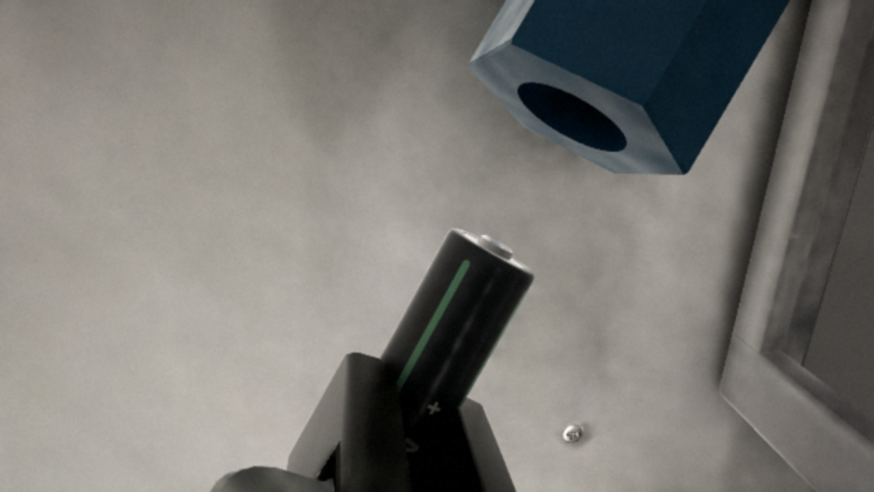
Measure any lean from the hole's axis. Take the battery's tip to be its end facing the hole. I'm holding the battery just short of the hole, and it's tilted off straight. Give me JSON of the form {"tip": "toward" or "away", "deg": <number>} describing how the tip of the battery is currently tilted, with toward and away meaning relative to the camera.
{"tip": "toward", "deg": 8.9}

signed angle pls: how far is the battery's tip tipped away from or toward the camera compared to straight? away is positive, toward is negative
-8.9°

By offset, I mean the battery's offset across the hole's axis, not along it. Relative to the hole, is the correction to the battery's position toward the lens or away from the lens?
Away from the lens

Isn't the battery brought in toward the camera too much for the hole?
Yes

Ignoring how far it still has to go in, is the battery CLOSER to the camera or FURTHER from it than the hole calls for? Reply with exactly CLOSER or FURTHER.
CLOSER
